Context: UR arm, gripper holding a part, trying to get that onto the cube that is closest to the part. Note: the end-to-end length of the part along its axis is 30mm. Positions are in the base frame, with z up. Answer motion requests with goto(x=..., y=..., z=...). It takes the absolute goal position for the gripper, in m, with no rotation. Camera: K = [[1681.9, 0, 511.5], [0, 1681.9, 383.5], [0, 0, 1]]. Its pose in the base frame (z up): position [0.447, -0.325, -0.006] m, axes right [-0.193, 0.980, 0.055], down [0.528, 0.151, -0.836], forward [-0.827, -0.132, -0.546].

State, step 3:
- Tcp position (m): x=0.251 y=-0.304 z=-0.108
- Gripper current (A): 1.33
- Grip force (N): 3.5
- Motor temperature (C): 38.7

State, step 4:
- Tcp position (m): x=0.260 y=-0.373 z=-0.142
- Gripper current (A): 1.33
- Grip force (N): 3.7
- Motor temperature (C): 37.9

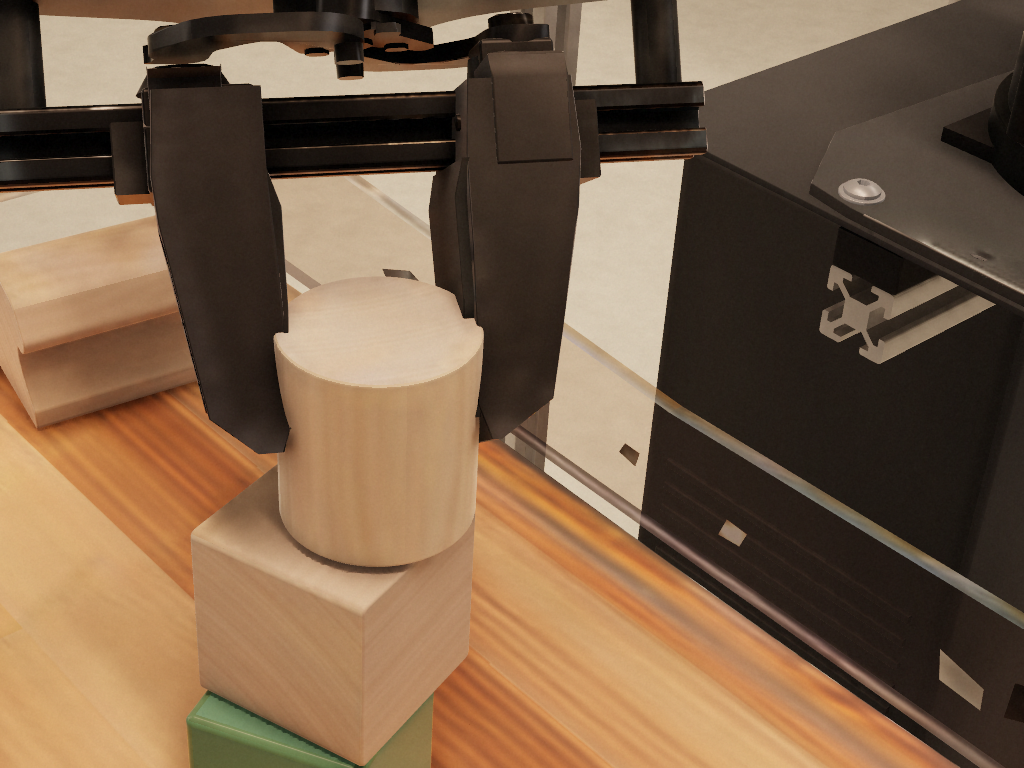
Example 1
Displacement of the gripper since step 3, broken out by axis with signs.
x=0.009 y=-0.069 z=-0.034
